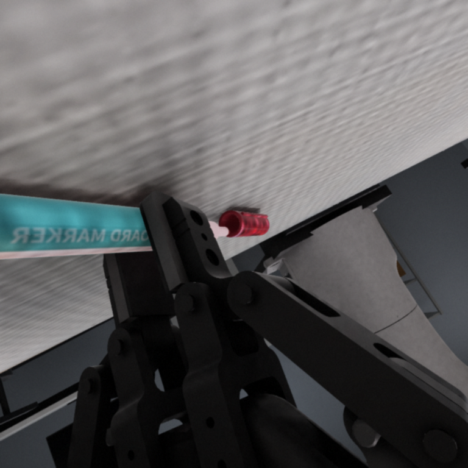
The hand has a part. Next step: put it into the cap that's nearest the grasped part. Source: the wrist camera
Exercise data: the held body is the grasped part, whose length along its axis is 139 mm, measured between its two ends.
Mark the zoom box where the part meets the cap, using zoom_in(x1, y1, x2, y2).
zoom_in(170, 180, 270, 280)
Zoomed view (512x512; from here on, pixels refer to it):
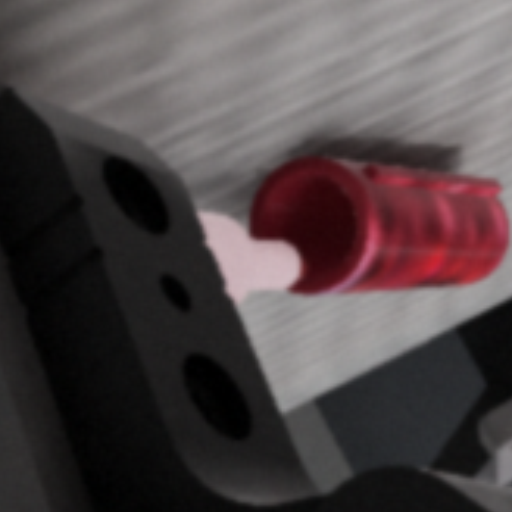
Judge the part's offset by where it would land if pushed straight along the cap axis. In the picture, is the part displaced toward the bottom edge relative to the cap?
Yes
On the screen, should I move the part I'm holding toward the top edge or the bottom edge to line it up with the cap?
top
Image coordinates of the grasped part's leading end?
(300, 265)
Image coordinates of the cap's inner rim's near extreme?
(354, 226)
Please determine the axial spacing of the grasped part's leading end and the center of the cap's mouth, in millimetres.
2 mm
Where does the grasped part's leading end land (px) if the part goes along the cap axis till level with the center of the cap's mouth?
(309, 265)
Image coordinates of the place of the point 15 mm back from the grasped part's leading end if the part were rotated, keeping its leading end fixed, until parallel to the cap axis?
(232, 266)
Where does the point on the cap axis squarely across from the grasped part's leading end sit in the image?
(298, 225)
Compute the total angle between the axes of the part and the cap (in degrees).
1 degree
